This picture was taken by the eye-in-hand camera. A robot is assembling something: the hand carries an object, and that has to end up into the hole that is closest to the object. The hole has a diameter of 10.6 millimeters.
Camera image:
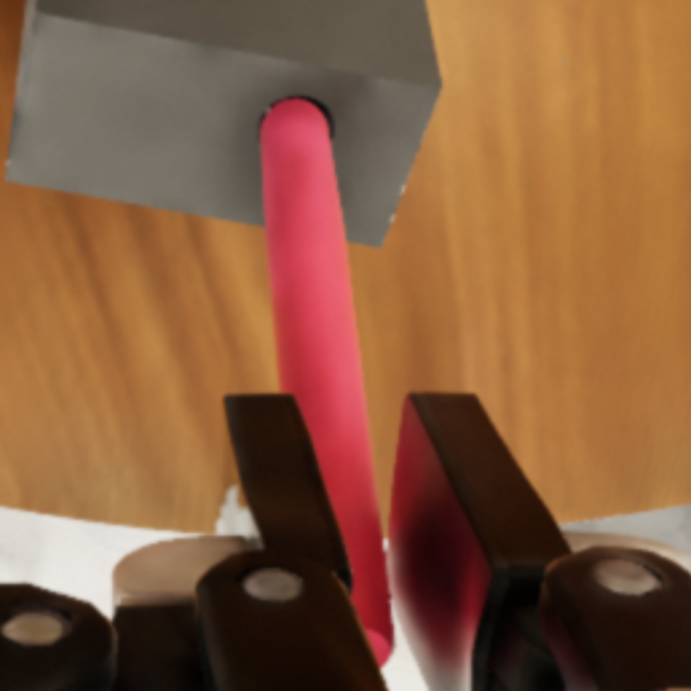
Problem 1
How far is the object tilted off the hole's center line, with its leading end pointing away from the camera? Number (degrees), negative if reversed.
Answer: +1.0

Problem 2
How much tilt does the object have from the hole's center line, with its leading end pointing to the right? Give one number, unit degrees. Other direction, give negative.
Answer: -0.5

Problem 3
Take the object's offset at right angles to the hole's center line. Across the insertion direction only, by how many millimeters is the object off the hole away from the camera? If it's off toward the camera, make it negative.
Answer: -2 mm

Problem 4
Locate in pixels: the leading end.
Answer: [292, 120]

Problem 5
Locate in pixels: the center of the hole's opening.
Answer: [295, 130]

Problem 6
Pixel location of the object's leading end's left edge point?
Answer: [263, 124]

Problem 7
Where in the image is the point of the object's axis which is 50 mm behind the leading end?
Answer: [316, 348]

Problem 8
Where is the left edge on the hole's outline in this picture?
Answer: [256, 135]

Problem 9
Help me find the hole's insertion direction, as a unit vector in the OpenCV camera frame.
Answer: [0.04, -0.74, 0.67]

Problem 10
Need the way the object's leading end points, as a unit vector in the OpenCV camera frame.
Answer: [0.03, -0.73, 0.68]

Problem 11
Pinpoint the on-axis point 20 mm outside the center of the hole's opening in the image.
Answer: [303, 215]

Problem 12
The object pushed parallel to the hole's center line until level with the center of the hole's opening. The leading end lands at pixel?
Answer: [292, 115]
